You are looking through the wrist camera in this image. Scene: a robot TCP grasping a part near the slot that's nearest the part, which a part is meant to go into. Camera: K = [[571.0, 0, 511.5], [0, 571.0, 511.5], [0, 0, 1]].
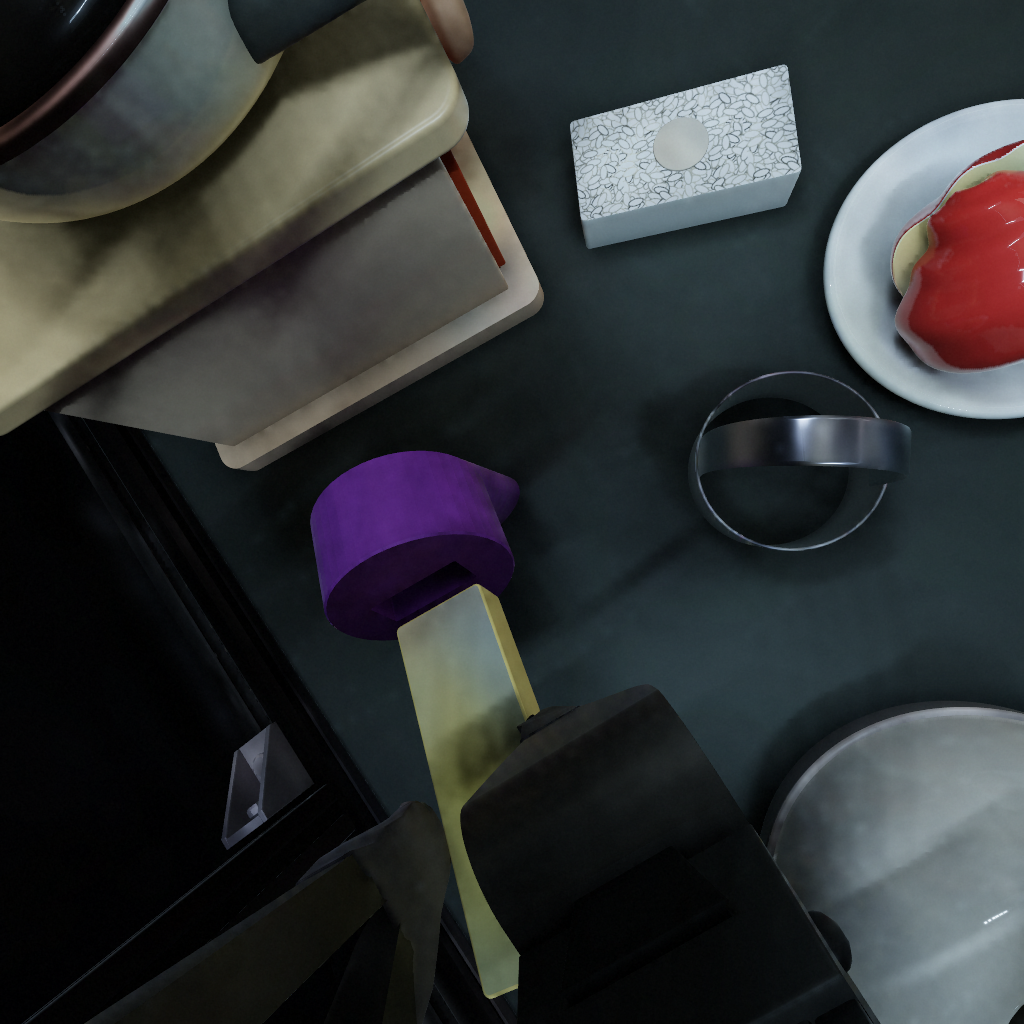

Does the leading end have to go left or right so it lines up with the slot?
Left
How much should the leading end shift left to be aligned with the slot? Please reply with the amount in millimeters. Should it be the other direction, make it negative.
4.3
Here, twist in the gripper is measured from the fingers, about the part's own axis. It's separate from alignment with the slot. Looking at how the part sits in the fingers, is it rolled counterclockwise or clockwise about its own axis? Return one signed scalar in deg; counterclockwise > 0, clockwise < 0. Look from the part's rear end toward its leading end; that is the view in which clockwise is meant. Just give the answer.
5.5
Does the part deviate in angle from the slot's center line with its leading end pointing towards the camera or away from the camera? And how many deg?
Away, 0.5°
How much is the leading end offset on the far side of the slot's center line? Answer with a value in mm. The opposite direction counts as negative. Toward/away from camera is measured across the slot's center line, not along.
-3.5
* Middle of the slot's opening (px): (424, 592)
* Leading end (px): (446, 611)
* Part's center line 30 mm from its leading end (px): (481, 723)
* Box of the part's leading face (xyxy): [394, 580, 497, 638]
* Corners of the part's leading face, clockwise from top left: (394, 628), (478, 580), (497, 594), (418, 638)
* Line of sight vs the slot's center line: 60.7°
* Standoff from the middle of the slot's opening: 9.1 mm
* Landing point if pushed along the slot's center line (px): (438, 581)
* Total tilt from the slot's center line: 0.5°
